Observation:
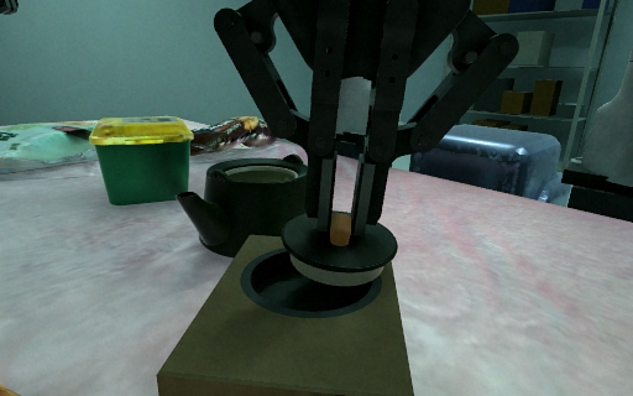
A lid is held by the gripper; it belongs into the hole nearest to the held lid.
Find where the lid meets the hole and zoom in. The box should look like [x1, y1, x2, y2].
[200, 116, 480, 396]
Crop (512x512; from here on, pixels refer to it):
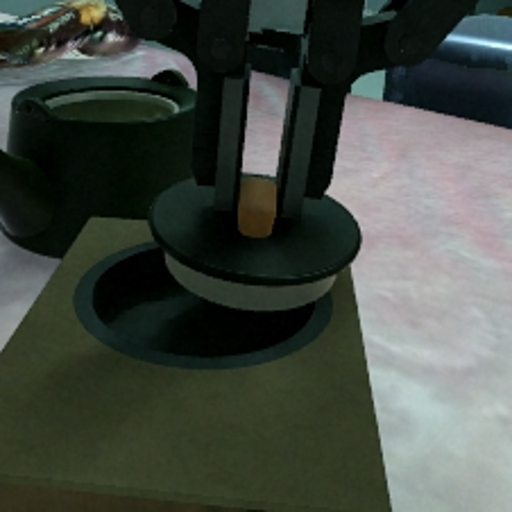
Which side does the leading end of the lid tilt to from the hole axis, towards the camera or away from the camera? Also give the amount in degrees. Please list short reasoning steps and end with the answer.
Leading end at (250, 259)
20 mm back along its center line: (257, 197)
If it were straight, that would be at (253, 194)
The difference has a component of 2.5 px towards the camera
At about 1.36 px/mm, that's 2.5 / 1.36 = 1.8 mm
Its top leans asin(1.8 / 20) = 5° that way, so its leading end points away from the camera
So: away, 5 degrees
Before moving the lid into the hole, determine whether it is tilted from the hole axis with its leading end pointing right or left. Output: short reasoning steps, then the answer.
Leading end at (250, 259)
20 mm back along its center line: (257, 197)
If it were straight, that would be at (253, 194)
The difference has a component of 3.9 px right
At about 3.64 px/mm, that's 3.9 / 3.64 = 1.1 mm
Its top leans asin(1.1 / 20) = 3° that way, so its leading end points left
So: left
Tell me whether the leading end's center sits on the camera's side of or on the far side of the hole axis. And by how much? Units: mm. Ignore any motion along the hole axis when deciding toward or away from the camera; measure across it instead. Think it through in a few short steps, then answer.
Leading end at (250, 259), hole at (203, 292)
Gap along the axis ≈ 4.0 mm
Pushed straight in, it lands at (249, 272)
Its miss has a component of 21.7 px away from the camera
Scale that way ≈ 1.75 px/mm
Offset = 21.7 / 1.75 = 12.4 mm
So: far side, 12.4 mm
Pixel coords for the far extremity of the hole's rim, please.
(208, 243)
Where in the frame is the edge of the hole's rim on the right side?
(314, 297)
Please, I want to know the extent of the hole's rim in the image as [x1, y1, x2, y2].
[91, 243, 314, 357]
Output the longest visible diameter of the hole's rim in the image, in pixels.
223 px
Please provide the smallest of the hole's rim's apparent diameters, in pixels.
113 px
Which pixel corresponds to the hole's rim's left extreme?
(93, 286)
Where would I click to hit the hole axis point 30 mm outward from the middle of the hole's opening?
(206, 188)
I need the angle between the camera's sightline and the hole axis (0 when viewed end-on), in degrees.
60 degrees
